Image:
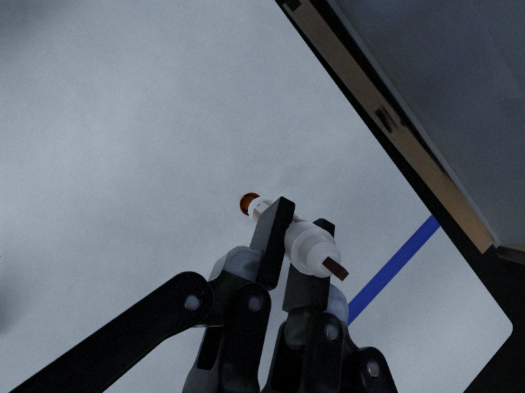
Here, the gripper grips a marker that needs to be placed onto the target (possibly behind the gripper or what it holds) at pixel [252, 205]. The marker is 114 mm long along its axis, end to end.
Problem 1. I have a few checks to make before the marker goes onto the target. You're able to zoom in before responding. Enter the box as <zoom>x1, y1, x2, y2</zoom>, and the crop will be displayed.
<zoom>210, 160, 310, 260</zoom>
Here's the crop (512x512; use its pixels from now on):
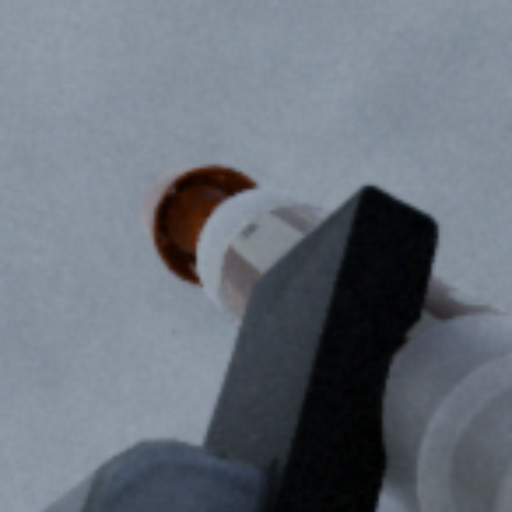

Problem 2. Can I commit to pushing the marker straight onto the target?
Not yet. Shift the marker 2.0 mm to the left and 1.3 mm toward the top of the picture. Then push it straight on.

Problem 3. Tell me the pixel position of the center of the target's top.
(220, 230)

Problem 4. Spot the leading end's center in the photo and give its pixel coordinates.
(263, 254)

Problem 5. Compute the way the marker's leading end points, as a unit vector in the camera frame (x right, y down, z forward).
[-0.21, -0.11, 0.97]

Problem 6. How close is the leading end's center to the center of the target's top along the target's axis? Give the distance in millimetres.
Hard to tell from nearly end-on: probably 13 to 34 mm. A side view would settle it.

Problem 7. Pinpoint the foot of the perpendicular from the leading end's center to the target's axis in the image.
(248, 245)

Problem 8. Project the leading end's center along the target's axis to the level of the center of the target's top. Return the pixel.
(234, 239)

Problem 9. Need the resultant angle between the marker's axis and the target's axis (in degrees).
3°
